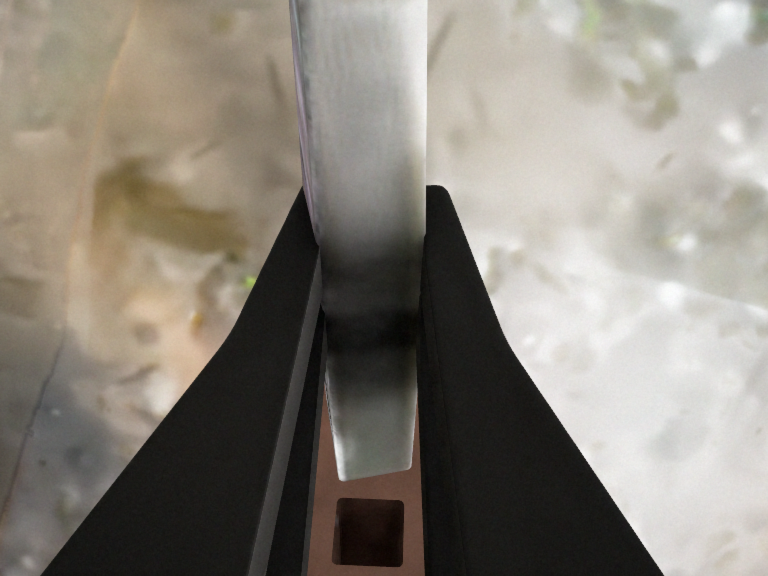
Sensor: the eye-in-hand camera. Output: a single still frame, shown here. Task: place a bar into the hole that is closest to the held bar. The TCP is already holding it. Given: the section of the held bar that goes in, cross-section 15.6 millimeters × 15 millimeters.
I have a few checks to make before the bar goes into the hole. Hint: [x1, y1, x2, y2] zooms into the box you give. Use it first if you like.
[150, 136, 590, 576]
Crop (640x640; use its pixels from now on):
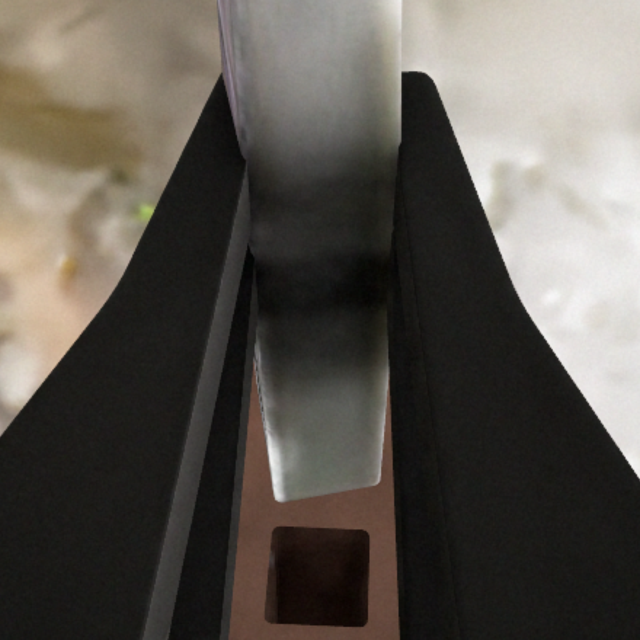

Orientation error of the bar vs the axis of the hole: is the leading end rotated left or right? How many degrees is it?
1° right

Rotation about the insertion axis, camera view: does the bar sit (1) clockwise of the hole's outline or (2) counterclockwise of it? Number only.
2

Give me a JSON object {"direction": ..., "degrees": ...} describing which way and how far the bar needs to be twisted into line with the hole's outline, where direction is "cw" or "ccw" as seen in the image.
{"direction": "cw", "degrees": 13}

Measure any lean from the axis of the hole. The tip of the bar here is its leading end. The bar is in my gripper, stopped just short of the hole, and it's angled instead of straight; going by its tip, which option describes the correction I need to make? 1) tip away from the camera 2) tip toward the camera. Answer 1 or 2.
2

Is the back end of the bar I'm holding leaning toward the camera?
Yes.

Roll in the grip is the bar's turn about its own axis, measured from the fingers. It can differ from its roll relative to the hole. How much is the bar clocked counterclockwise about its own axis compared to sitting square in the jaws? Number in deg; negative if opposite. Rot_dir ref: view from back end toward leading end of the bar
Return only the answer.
12

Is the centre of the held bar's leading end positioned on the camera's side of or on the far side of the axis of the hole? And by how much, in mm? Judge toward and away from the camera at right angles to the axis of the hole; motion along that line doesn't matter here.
3.0 mm to the far side

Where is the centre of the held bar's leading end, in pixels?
(319, 445)

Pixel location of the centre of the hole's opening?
(318, 575)

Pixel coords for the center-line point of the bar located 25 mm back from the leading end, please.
(316, 367)

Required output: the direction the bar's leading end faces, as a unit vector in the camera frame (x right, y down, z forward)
[0.00, 0.53, 0.85]

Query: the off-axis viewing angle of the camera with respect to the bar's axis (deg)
23

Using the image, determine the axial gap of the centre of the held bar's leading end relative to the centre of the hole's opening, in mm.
34.2

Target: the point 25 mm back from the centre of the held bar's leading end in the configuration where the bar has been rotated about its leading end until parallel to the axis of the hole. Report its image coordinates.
(319, 341)

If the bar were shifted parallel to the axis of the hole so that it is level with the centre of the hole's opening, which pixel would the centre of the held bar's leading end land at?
(319, 557)
